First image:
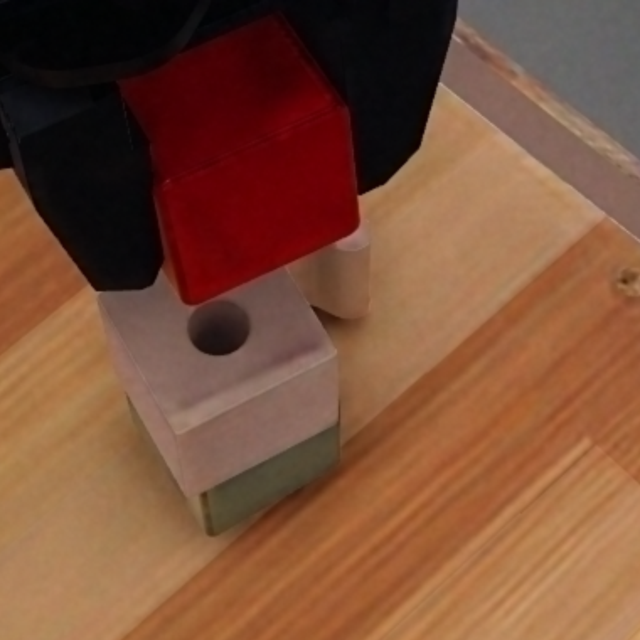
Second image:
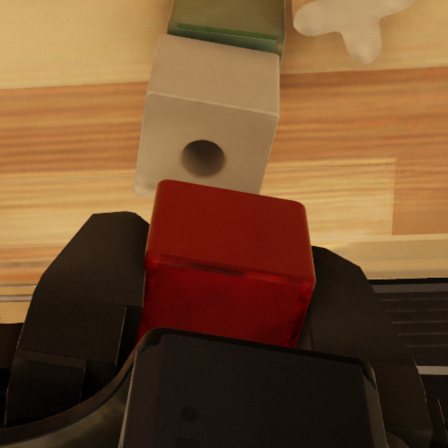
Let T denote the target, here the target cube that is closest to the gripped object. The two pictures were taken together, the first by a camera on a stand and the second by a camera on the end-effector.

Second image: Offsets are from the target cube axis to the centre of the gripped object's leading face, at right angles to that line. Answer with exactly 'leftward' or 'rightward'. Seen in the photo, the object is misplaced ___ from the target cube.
rightward
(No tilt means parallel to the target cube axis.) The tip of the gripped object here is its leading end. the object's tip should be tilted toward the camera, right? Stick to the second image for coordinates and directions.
yes
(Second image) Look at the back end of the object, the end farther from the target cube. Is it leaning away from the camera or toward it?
Toward it
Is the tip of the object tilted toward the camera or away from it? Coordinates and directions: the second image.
away
